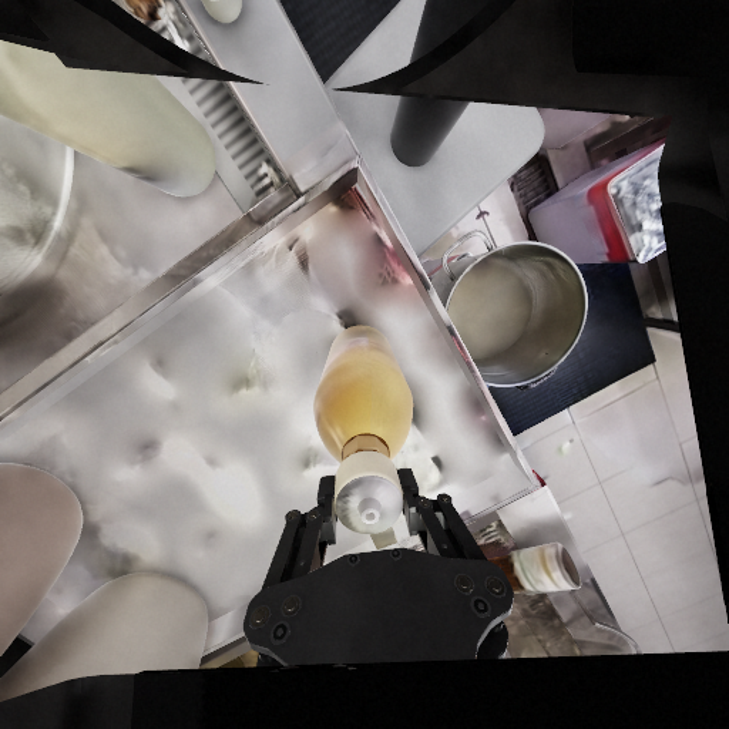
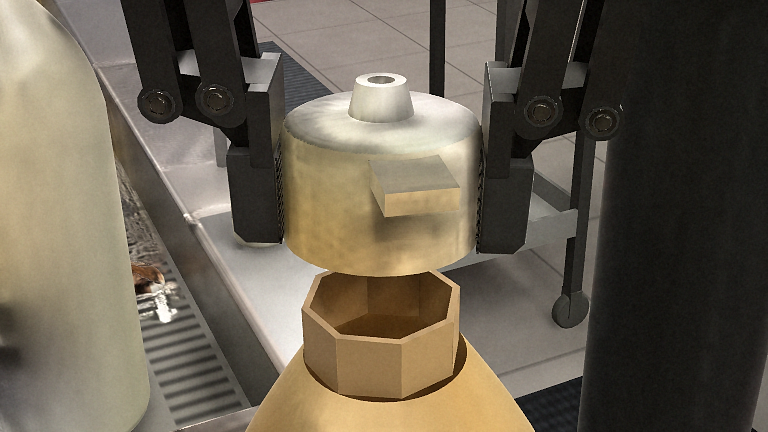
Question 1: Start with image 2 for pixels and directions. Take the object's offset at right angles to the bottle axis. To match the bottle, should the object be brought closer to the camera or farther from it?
Closer
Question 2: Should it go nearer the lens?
Yes
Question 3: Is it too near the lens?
No
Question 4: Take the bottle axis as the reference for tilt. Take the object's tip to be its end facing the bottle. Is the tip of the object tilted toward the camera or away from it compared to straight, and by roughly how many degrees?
Toward the camera, 5°
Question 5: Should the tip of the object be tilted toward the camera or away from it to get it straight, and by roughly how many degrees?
Away from the camera, 5°
